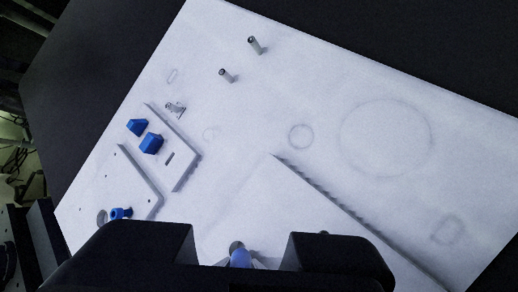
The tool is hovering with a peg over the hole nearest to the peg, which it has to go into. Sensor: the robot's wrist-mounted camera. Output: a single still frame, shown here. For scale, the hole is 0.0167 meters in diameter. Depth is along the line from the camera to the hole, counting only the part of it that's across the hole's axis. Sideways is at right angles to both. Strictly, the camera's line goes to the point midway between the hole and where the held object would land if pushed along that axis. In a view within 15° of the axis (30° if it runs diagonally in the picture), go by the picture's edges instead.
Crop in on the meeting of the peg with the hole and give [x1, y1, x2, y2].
[190, 192, 290, 292]
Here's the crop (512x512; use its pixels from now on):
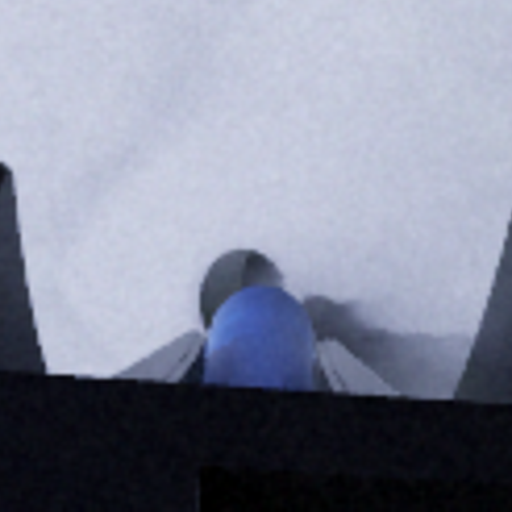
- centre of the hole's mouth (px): (244, 306)
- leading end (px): (261, 340)
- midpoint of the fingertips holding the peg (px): (254, 364)
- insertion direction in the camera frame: [0.41, 0.19, 0.89]
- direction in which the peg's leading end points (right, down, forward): [-0.05, 0.16, 0.99]
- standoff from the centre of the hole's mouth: 7.2 mm
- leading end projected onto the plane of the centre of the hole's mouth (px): (283, 327)
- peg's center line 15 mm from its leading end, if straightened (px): (210, 369)
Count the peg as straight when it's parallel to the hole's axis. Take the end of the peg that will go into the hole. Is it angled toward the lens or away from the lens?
Away from the lens
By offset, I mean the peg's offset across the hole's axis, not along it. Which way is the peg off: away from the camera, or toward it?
toward
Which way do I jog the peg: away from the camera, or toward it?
away
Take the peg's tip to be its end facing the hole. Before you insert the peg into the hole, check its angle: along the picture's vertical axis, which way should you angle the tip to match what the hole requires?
Down
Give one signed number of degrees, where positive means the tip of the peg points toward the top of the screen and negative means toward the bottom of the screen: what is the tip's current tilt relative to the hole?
15
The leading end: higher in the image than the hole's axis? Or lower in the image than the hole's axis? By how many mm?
lower, 5.5 mm
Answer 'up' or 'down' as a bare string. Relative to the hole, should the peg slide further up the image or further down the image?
up
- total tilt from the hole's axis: 27 degrees
